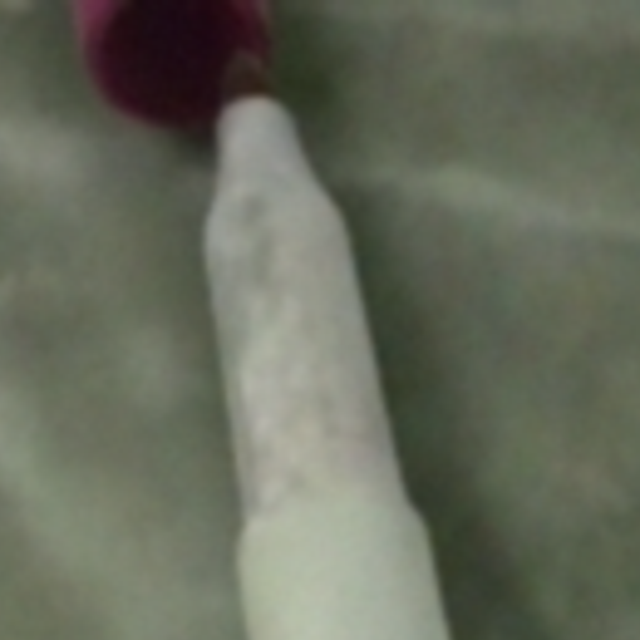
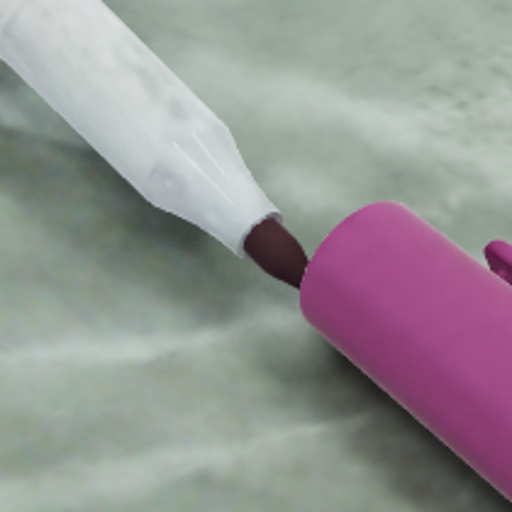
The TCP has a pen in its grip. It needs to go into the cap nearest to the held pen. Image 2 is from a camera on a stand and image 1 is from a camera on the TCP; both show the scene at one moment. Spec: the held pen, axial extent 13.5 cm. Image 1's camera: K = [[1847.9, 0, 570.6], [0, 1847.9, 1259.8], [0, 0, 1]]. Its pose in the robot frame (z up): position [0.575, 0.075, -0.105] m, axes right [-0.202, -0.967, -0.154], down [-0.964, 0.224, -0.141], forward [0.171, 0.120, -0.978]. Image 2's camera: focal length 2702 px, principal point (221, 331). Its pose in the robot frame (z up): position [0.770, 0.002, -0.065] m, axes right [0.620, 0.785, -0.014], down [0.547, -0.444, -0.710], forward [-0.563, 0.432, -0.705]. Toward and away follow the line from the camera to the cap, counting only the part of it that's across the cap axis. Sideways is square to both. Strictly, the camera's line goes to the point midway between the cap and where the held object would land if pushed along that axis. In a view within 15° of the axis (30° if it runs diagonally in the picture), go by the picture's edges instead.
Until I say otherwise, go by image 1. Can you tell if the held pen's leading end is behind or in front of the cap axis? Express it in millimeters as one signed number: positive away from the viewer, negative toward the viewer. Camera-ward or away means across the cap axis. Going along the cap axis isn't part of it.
0
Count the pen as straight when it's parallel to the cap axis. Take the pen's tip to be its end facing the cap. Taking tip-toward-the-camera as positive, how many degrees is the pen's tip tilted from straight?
-8 degrees
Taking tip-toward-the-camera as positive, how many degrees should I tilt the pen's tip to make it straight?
8 degrees
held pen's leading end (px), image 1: (242, 59)
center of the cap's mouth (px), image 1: (179, 57)
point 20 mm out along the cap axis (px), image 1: (238, 361)
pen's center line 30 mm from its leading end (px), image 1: (317, 471)
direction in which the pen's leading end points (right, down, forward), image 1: [-0.19, -0.93, 0.31]
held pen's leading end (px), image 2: (310, 285)
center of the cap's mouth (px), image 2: (356, 264)
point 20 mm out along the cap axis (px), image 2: (184, 123)
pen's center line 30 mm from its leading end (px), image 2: (57, 35)
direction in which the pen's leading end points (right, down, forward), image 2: [0.62, 0.64, -0.45]
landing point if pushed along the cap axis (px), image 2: (318, 291)
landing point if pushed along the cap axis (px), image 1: (239, 46)
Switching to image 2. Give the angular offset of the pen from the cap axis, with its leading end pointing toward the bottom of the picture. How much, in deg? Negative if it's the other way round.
4
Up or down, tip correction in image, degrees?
Up 4°
